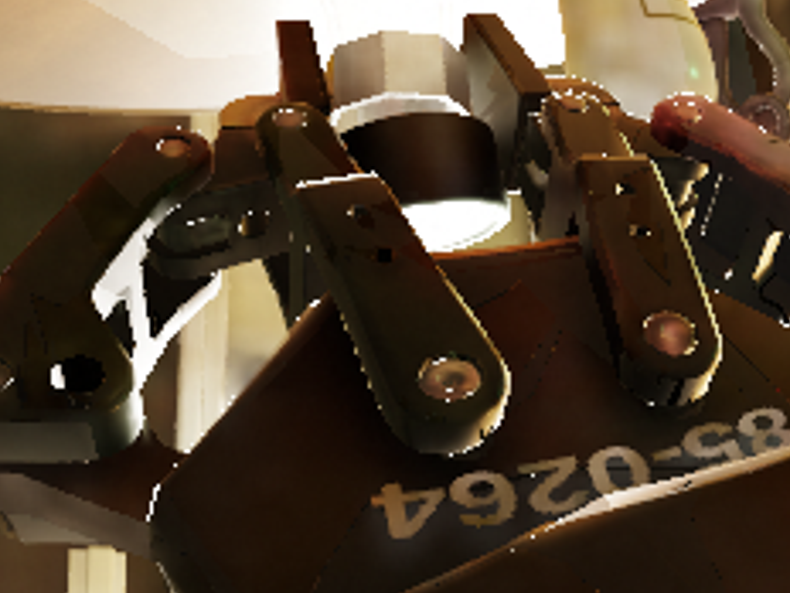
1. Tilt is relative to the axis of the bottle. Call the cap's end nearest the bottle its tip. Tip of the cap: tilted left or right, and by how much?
Left by 5°
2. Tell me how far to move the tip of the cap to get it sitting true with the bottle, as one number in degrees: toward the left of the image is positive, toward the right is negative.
-5°
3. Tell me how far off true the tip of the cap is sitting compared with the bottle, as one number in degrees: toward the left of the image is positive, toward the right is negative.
5°
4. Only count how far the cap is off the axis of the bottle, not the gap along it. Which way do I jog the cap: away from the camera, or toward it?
away
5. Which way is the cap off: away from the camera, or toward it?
toward
